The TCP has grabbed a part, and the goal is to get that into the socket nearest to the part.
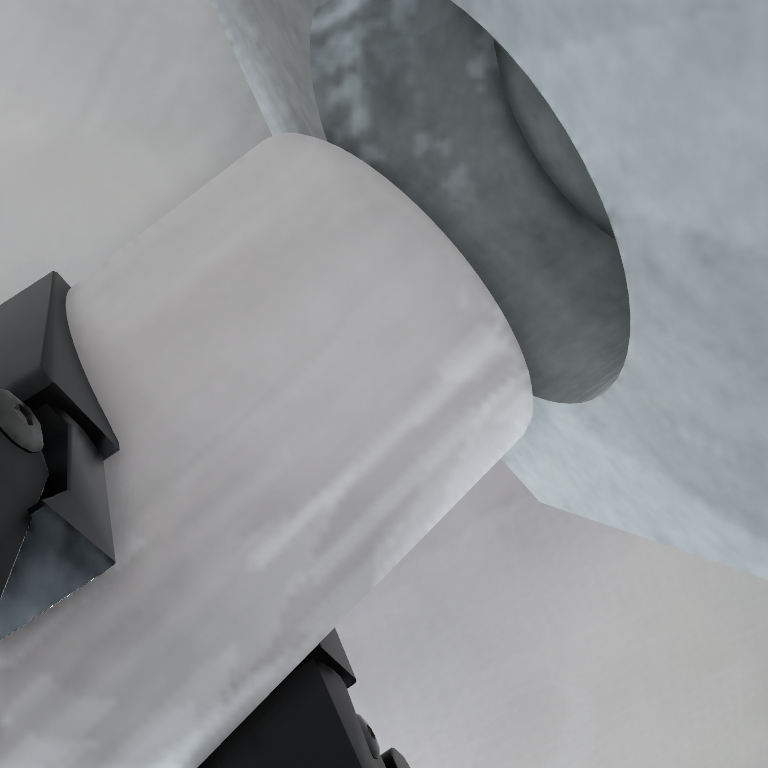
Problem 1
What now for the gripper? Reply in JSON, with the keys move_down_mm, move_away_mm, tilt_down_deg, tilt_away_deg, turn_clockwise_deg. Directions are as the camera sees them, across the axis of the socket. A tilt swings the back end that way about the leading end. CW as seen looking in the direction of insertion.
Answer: {"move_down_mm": -3.3, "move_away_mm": -12.8, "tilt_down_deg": -6, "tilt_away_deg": 2, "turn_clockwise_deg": 0}

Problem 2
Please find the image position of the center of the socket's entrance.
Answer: [448, 214]

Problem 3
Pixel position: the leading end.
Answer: [393, 293]

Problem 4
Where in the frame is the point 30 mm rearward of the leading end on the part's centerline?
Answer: [175, 487]

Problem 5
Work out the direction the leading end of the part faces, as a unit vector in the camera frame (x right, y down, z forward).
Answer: [0.71, -0.66, 0.25]

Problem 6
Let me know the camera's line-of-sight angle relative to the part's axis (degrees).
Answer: 70 degrees

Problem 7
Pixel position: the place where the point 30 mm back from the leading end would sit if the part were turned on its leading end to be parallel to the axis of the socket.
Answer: [154, 460]

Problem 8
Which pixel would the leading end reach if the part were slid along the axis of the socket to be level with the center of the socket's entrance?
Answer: [425, 271]
